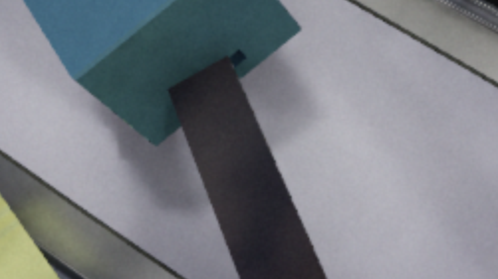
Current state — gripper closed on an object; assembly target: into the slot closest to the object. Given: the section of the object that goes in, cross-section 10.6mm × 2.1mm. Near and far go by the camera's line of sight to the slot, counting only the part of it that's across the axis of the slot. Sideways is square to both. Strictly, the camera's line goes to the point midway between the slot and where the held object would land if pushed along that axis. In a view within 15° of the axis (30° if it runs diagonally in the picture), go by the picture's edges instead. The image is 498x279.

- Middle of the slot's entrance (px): (213, 77)
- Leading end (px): (199, 74)
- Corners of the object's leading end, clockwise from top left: (165, 86), (227, 55), (231, 62), (170, 92)
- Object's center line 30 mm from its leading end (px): (268, 237)
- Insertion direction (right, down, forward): [-0.48, -0.63, 0.61]
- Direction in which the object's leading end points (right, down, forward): [-0.32, -0.71, 0.62]
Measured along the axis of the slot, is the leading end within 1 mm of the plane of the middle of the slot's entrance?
Yes
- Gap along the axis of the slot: 0.4 mm
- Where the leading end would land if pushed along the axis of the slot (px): (197, 72)
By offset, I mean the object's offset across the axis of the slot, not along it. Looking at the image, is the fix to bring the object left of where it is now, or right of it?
The fix is to bring it right.
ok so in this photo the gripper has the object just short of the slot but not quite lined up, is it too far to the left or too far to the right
too far to the left
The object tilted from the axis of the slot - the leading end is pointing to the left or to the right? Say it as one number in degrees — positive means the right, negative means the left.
+10
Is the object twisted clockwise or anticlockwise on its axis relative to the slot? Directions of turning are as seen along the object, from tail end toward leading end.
Clockwise
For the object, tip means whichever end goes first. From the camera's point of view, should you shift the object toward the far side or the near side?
The far side
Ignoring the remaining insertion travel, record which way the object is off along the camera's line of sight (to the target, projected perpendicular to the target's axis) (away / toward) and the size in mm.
Toward, 3.4 mm
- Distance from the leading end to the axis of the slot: 3.8 mm
